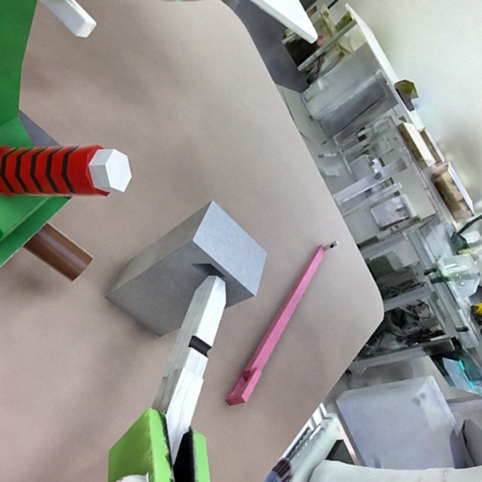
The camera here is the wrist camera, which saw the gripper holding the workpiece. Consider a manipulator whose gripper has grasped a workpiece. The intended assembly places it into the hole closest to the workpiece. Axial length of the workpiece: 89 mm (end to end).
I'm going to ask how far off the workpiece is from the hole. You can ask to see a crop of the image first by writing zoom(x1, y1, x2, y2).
zoom(140, 220, 290, 370)
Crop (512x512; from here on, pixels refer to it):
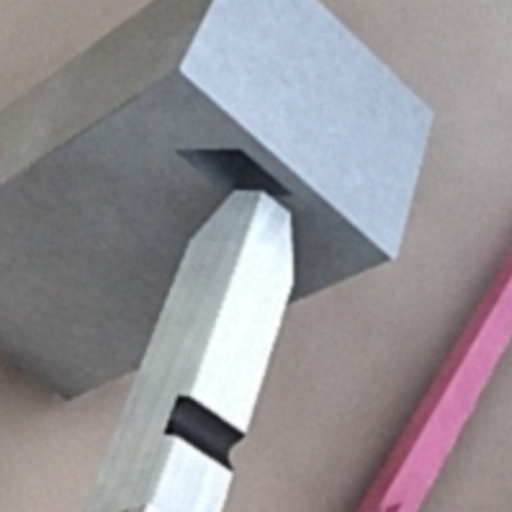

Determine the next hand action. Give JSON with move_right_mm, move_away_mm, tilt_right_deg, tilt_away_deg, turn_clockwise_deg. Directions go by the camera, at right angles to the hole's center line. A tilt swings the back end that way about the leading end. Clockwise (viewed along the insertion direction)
{"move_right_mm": -5.9, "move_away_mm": -1.4, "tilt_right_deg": -1, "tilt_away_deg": -3, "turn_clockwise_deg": 0}

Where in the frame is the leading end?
(262, 200)

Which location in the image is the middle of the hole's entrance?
(234, 172)

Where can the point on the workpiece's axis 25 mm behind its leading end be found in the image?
(216, 333)

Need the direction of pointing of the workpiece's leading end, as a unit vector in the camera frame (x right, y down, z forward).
[0.23, -0.70, 0.68]

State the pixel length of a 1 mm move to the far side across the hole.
4.1

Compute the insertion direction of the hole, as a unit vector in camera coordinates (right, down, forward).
[0.23, -0.65, 0.72]

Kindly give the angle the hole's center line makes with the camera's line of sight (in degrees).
49.9

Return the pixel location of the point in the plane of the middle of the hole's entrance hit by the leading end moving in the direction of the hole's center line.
(266, 191)

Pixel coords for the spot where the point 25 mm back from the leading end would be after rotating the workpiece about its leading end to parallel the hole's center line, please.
(215, 326)

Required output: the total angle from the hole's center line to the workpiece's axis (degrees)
3.7
